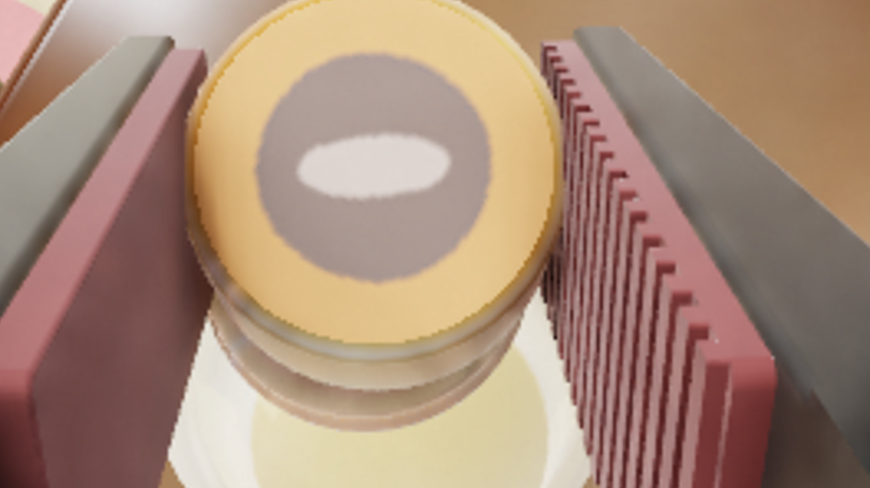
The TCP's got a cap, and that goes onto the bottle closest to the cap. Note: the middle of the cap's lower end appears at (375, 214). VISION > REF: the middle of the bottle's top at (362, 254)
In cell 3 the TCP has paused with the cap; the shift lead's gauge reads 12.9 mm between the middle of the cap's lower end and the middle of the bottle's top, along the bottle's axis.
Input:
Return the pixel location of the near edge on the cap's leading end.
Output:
(404, 388)

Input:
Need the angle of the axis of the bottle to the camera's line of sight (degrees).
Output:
16°

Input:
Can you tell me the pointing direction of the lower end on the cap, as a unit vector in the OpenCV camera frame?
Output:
[0.01, 0.09, 1.00]

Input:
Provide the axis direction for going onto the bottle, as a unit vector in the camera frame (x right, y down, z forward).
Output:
[0.04, 0.11, 0.99]

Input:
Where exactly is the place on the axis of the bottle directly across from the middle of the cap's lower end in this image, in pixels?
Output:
(355, 215)

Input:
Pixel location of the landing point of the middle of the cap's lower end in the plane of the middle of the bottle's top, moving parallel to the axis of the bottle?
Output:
(381, 252)

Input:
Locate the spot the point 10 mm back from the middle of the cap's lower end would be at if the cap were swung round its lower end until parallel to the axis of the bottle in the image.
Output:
(371, 178)

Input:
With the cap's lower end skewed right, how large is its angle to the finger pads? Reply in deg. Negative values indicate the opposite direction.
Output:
0
